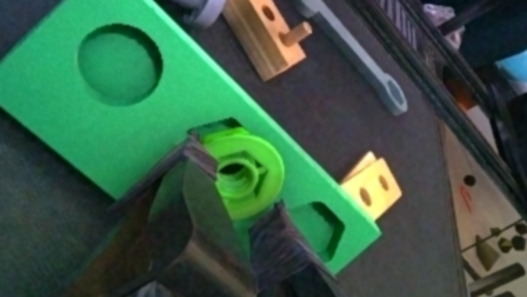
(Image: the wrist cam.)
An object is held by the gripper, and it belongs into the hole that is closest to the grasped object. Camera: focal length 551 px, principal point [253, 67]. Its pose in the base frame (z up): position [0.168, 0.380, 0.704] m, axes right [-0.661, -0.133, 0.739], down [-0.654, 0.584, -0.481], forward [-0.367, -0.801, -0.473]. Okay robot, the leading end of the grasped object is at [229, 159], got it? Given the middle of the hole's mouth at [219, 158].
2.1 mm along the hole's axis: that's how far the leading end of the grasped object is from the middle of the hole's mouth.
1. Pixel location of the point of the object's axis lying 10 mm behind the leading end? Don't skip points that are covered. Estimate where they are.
[232, 175]

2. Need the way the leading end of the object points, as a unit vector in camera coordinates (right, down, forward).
[-0.17, -0.40, 0.90]

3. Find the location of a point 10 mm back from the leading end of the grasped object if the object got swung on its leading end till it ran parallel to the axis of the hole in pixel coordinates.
[232, 172]

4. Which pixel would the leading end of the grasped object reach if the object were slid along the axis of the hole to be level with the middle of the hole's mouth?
[228, 156]

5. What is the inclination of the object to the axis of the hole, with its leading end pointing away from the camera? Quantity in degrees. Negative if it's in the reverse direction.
-7

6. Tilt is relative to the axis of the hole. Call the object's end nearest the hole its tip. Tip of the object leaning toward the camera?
Yes

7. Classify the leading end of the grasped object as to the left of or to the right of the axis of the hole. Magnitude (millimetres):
Right, 3.3 mm

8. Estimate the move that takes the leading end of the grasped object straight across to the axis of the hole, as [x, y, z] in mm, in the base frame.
[2.0, 1.0, -2.5]

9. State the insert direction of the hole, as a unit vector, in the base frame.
[-0.06, -0.91, -0.42]

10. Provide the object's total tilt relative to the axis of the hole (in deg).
7°
